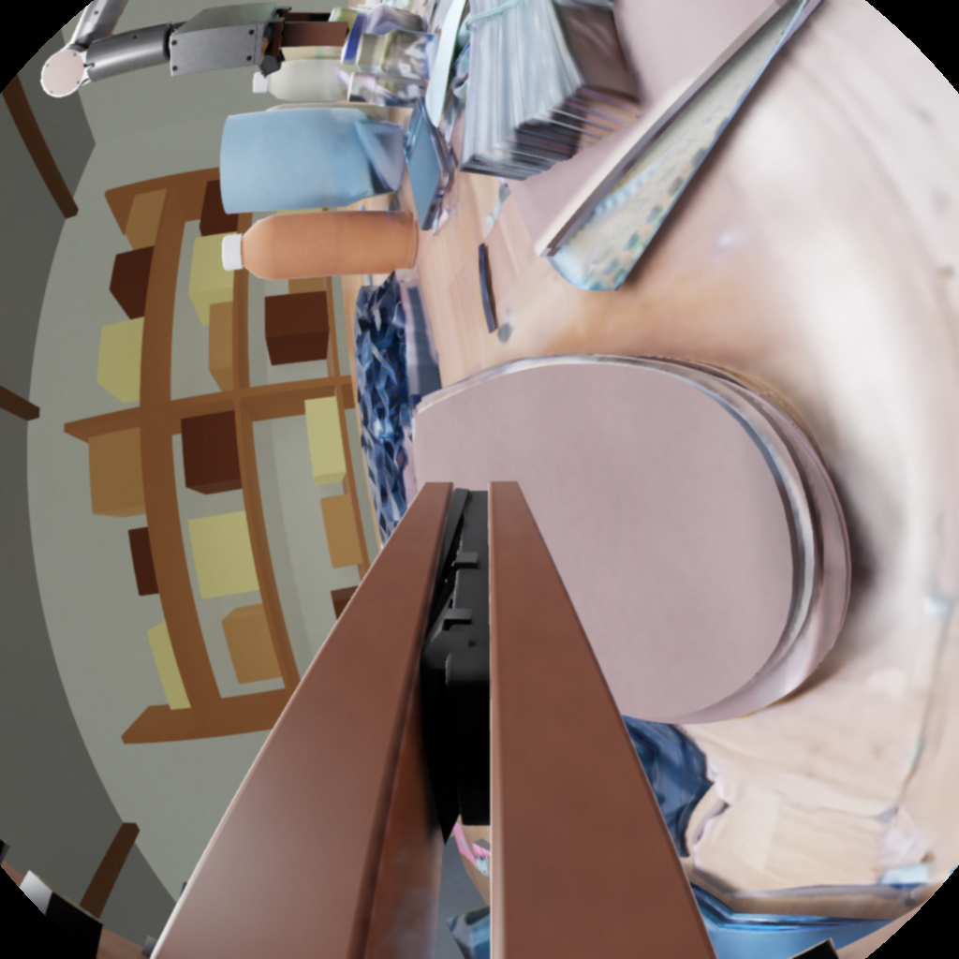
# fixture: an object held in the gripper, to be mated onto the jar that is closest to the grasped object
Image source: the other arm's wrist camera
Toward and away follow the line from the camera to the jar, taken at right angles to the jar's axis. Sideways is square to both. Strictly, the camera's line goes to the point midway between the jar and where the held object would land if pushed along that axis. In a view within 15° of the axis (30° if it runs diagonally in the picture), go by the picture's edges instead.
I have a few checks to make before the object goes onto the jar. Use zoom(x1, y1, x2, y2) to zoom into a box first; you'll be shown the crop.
zoom(330, 0, 430, 100)
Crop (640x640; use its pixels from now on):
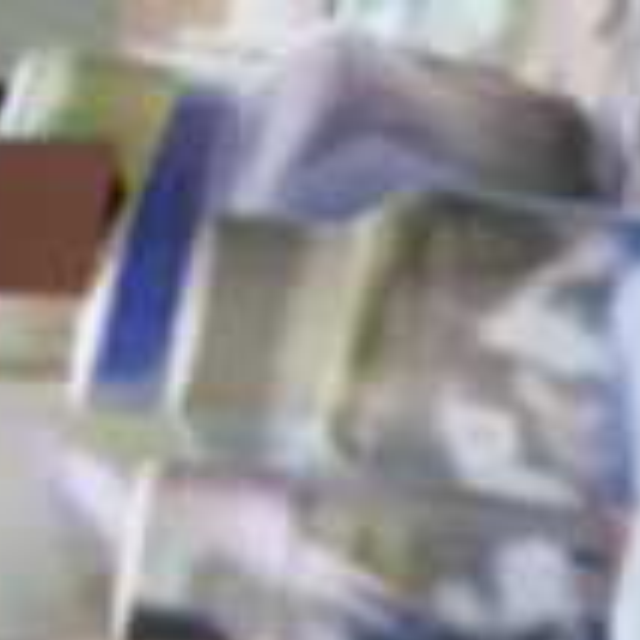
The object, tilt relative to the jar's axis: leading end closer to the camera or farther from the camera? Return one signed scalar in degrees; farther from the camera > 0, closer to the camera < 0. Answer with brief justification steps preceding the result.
If it were straight, the object would be seen about 86° from end-on
It's seen about 84° from end-on
Its tail end leans 86 - 84 = 2° closer to the camera, so its leading end points farther from the camera
Final answer: 2
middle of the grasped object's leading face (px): (123, 192)
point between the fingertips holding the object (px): (89, 186)
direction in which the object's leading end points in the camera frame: [0.84, -0.09, 0.53]
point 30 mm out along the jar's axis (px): (0, 304)
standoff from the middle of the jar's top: 13.5 mm
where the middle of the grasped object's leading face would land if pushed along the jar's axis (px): (208, 197)
